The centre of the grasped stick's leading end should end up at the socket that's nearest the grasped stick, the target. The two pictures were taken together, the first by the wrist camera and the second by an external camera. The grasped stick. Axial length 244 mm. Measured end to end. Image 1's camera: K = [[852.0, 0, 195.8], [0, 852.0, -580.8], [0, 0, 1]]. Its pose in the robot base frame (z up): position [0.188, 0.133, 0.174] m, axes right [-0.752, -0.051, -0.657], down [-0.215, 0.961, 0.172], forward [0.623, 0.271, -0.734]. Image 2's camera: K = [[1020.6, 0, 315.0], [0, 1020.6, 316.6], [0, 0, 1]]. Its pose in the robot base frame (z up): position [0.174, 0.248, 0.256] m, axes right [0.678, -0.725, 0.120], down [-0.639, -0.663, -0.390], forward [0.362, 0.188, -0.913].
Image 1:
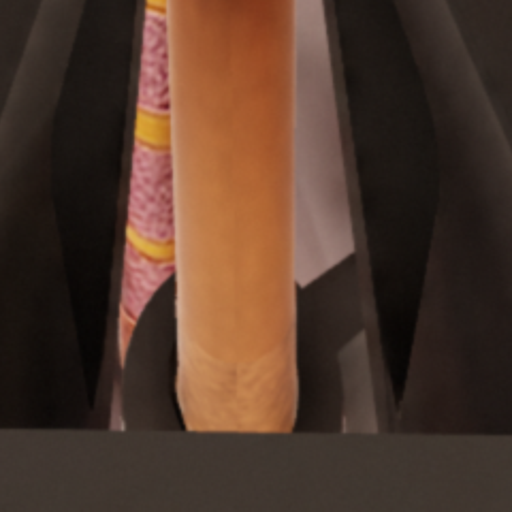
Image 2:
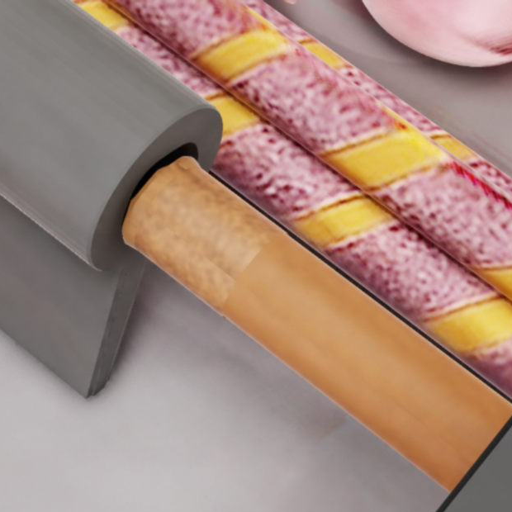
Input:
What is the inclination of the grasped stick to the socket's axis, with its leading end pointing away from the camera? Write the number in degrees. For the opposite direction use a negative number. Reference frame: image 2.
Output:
1
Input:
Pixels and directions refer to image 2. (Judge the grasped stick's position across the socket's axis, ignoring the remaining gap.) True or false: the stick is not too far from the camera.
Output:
True
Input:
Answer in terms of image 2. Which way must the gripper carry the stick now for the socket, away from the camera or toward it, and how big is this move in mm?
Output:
Away from the camera, 1.8 mm.
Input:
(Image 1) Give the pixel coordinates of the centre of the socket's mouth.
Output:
[231, 379]
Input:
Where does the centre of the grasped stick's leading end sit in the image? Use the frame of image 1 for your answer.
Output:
[237, 394]
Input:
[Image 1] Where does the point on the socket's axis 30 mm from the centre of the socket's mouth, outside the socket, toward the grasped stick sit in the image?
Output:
[230, 233]
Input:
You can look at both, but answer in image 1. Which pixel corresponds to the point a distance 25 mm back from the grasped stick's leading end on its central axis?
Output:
[235, 275]
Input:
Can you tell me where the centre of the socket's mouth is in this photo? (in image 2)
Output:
[159, 191]
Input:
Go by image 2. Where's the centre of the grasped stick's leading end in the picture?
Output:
[154, 197]
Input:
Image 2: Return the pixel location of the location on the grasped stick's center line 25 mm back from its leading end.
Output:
[265, 283]
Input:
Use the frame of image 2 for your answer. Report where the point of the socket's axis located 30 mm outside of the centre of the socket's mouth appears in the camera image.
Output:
[292, 293]
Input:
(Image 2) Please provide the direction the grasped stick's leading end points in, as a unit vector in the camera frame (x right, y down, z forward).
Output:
[-0.78, -0.60, 0.17]
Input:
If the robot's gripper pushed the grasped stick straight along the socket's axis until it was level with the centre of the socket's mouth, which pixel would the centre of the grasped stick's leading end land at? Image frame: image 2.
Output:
[151, 195]
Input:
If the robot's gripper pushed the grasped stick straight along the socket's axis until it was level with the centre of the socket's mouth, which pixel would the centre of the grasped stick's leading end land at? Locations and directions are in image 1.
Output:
[237, 397]
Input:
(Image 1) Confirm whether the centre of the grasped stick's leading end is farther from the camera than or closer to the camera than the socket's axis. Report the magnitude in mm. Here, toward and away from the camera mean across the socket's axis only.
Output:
2.1 mm closer
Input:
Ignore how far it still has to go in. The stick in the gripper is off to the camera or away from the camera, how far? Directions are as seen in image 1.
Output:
To the camera, 2.1 mm.
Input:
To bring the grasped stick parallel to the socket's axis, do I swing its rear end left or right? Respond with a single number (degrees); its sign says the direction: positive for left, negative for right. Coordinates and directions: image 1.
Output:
0
